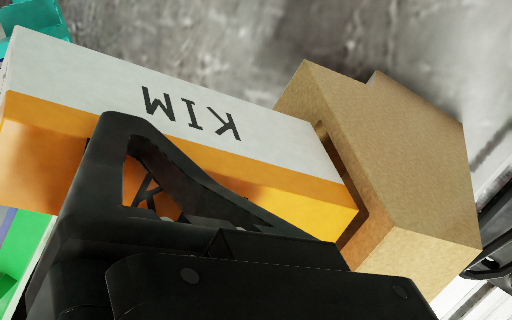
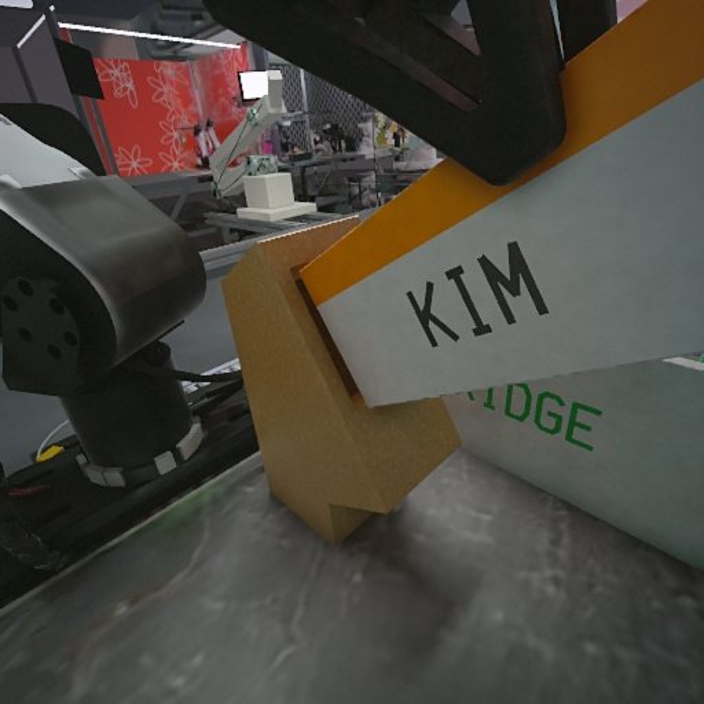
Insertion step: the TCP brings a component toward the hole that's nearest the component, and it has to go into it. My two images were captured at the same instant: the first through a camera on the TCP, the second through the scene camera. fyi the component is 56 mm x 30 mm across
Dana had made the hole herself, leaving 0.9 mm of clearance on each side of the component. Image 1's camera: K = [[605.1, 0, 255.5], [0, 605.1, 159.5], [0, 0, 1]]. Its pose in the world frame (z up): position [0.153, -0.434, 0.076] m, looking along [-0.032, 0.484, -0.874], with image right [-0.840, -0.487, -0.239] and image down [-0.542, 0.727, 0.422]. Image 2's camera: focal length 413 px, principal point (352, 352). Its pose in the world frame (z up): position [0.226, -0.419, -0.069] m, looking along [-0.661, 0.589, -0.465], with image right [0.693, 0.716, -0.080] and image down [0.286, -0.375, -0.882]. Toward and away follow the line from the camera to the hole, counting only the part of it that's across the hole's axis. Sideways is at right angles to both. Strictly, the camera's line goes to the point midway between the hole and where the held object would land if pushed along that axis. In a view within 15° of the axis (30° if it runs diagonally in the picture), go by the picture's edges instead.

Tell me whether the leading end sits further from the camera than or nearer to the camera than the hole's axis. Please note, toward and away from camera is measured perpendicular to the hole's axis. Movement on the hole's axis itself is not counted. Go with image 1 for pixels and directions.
further
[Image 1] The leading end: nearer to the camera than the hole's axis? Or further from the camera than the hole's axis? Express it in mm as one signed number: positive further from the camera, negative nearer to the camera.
2
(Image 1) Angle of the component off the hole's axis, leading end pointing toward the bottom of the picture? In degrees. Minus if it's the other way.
-0.8
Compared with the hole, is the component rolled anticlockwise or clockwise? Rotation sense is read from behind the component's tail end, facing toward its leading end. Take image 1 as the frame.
anticlockwise
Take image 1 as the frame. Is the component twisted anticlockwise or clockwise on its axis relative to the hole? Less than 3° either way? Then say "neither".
neither
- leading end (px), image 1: (313, 191)
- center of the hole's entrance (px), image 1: (320, 191)
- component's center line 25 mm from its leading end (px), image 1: (260, 176)
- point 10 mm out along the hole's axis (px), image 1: (300, 185)
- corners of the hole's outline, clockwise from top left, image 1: (320, 118), (370, 215), (321, 274), (281, 173)
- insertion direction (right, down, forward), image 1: [0.85, 0.25, 0.47]
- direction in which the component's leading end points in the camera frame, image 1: [0.85, 0.24, 0.46]
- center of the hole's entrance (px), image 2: (354, 326)
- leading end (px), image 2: (360, 326)
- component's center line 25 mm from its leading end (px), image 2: (404, 307)
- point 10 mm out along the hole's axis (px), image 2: (369, 319)
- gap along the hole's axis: 2 mm
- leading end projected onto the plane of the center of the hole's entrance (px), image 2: (358, 327)
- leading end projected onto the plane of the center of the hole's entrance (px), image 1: (317, 192)
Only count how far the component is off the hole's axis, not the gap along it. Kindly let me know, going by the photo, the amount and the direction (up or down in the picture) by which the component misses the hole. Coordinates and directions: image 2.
Down, 1 mm
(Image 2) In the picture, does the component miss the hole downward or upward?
It misses downward in the picture.
